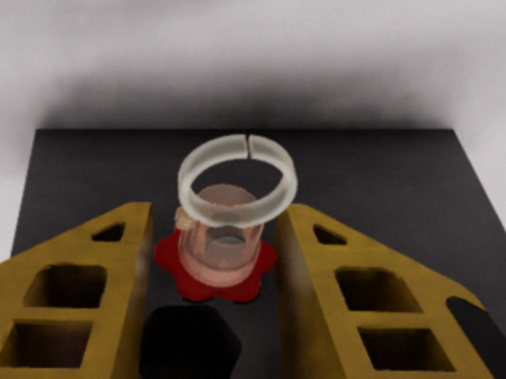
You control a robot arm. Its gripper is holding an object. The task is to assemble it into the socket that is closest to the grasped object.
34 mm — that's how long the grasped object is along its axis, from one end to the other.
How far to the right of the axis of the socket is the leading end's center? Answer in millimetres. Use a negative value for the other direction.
3.0
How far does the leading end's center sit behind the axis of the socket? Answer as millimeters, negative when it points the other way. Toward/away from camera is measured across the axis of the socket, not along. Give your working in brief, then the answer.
Leading end at (214, 261), socket at (186, 349)
Gap along the axis ≈ 27.6 mm
Pushed straight in, it lands at (203, 322)
Its miss has a component of 29.8 px away from the viewer
Scale that way ≈ 4.46 px/mm
Offset = 29.8 / 4.46 = 6.7 mm
Answer: 6.7
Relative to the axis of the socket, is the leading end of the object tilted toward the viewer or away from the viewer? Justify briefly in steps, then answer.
If it were straight, the object would be seen about 29° from end-on
It's seen about 35° from end-on
Its tail end leans 35 - 29 = 6° away from the viewer, so its leading end points toward the viewer
Answer: Toward
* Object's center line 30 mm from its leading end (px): (244, 160)
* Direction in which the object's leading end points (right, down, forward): [-0.17, 0.79, 0.58]
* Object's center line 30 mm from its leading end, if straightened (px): (230, 170)
